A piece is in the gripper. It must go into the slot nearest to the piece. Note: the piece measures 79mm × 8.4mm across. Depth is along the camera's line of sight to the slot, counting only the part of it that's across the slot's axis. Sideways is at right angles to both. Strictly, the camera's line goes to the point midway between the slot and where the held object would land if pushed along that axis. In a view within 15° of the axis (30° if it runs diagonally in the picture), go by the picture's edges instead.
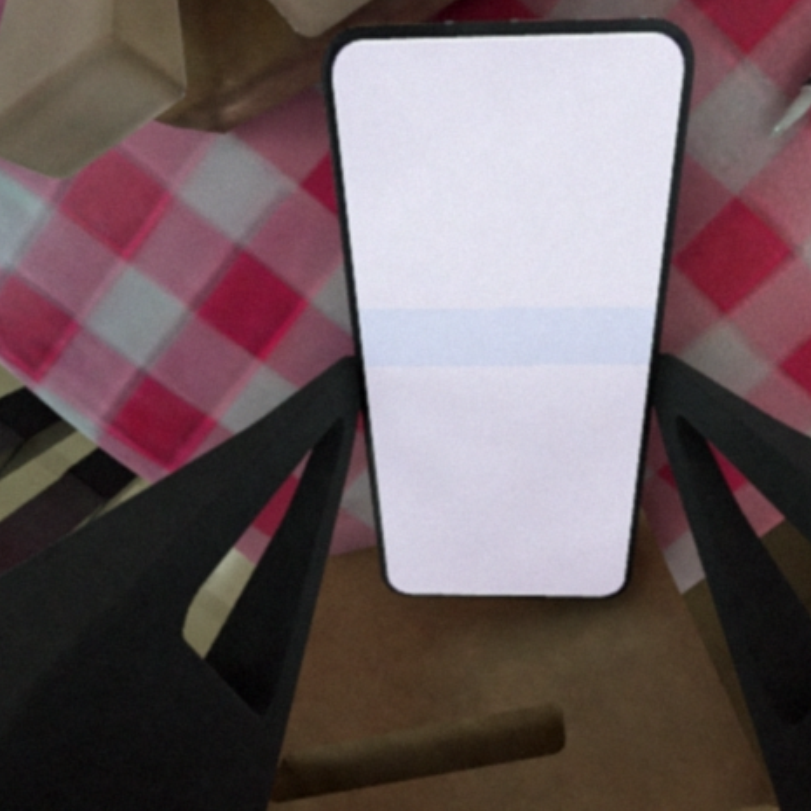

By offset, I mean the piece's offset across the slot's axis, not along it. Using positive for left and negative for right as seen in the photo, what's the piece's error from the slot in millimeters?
-39 mm
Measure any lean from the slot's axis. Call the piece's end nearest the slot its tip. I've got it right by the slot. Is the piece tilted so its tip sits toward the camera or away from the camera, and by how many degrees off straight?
Tip away from the camera, 11°
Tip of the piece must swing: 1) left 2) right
2
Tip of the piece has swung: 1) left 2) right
1
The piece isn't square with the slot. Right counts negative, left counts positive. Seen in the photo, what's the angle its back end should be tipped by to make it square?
12°
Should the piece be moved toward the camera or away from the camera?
toward the camera
